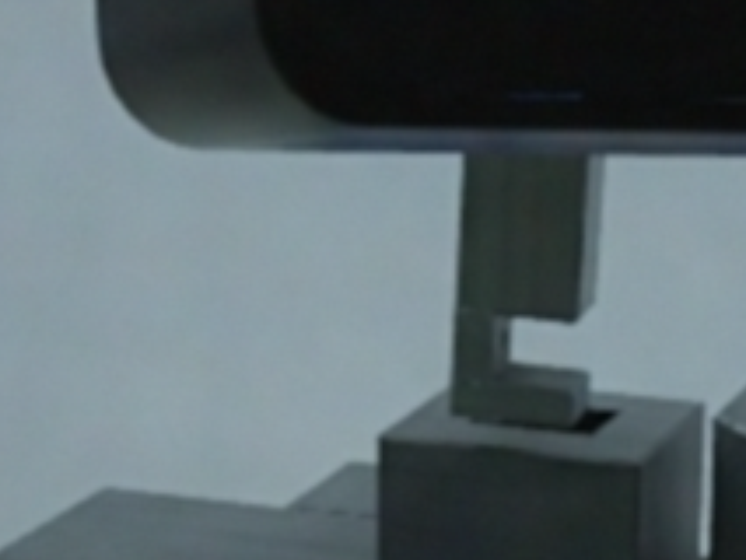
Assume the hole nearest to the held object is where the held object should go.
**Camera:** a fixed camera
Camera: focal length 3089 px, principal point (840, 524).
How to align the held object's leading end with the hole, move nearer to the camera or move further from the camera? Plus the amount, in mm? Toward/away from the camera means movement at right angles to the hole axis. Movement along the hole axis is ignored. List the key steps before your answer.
Leading end at (518, 412), hole at (545, 417)
Gap along the axis ≈ 2.7 mm
Pushed straight in, it lands at (518, 453)
Its miss has a component of 36.5 px nearer to the camera
Scale that way ≈ 4.18 px/mm
Offset = 36.5 / 4.18 = 8.7 mm
=> further, 8.7 mm

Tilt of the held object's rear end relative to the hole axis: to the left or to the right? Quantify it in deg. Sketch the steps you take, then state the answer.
Leading end at (518, 412)
10 mm back along its center line: (528, 259)
If it were straight, that would be at (520, 259)
The difference has a component of 7.7 px to the right
At about 15.95 px/mm, that's 7.7 / 15.95 = 0.5 mm
Its rear end leans asin(0.5 / 10) = 3° that way, so its leading end points to the left
=> right, 3 deg

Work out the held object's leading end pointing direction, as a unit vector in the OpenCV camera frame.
[-0.09, 0.95, 0.29]

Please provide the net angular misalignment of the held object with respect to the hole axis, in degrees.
3 deg
